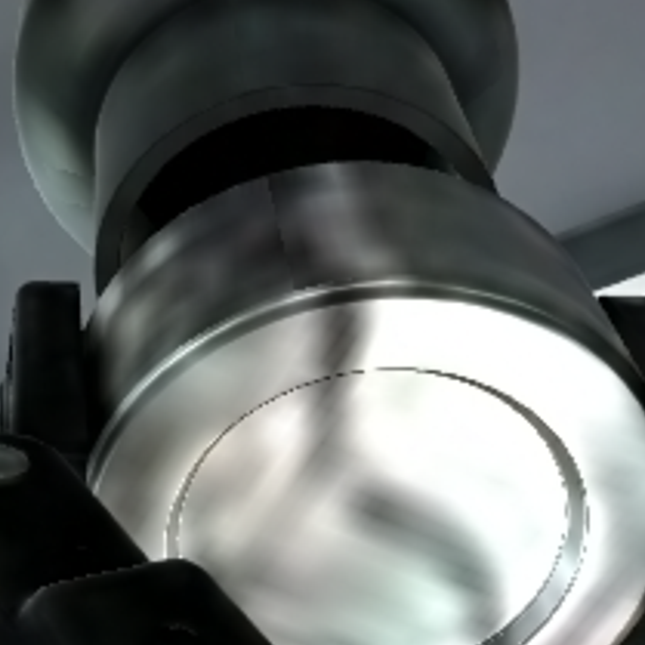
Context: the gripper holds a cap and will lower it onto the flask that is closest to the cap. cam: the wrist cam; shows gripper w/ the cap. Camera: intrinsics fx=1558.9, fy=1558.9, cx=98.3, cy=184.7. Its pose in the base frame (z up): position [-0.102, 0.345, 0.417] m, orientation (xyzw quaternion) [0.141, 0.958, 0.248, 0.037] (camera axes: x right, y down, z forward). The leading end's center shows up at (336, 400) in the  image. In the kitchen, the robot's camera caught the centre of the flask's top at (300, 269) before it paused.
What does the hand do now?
Tilt the cap's rear end 2 degrees further from the camera, pivoting on its leading end. Move the cap 1 mm to the left and 2 mm nearer to the camera. Then slide it straight on.
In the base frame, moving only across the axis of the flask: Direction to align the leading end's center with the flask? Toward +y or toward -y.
-y
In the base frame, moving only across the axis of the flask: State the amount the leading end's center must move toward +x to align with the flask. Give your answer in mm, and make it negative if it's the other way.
1
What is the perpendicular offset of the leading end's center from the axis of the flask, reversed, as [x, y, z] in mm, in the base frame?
[0.7, -2.5, 0.0]
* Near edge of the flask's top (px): (260, 86)
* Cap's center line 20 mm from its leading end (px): (370, 522)
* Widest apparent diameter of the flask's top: 418 px
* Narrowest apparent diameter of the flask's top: 349 px
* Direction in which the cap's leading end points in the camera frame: [-0.02, -0.44, 0.90]
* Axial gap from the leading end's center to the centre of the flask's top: 22 mm
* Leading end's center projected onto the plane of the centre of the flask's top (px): (311, 285)
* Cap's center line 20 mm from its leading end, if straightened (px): (365, 530)
